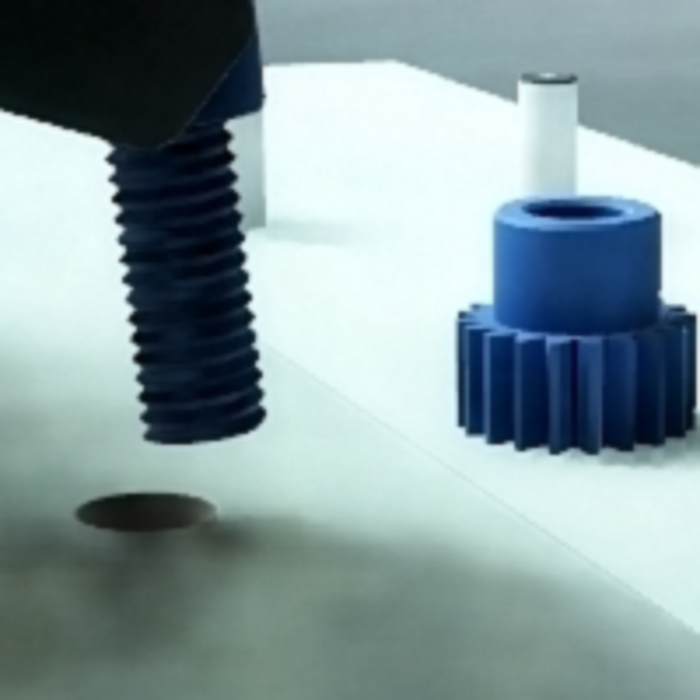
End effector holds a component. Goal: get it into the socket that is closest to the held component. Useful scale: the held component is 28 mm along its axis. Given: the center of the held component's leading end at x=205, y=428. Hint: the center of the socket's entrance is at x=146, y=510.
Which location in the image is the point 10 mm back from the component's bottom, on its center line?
x=186, y=277
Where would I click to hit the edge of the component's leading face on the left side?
x=142, y=436
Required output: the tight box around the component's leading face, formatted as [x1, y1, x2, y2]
[142, 412, 268, 445]
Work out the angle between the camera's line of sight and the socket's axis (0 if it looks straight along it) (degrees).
73.6
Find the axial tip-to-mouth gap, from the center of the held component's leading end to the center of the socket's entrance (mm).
6.1
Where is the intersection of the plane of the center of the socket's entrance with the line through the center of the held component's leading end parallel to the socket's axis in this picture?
x=208, y=518
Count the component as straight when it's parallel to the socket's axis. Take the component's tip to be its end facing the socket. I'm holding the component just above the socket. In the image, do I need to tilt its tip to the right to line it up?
No
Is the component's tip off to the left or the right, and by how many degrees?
The right, 5.6°
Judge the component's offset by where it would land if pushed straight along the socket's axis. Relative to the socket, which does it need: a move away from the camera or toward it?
away
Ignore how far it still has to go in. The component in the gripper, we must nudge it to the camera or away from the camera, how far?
Away from the camera, 2.4 mm.
